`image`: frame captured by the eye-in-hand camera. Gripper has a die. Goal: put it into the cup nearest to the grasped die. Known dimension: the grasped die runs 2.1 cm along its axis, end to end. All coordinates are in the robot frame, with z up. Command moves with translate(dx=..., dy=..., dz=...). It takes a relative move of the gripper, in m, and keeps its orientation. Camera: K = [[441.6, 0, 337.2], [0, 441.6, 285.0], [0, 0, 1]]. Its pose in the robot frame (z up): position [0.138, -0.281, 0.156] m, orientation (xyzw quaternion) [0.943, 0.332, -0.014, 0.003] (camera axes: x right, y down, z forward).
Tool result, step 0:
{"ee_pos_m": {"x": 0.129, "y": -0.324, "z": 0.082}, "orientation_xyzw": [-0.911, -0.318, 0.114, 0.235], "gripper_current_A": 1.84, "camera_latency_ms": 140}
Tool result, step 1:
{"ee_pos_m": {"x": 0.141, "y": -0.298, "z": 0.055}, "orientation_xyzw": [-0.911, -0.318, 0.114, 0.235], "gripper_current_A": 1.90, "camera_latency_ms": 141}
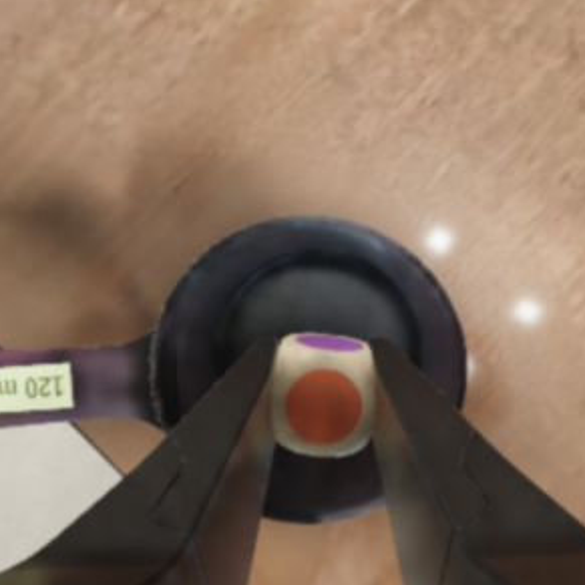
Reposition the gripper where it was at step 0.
translate(dx=-0.012, dy=-0.026, dz=0.027)
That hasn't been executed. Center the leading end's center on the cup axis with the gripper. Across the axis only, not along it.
translate(dx=-0.004, dy=-0.003, dz=0.000)
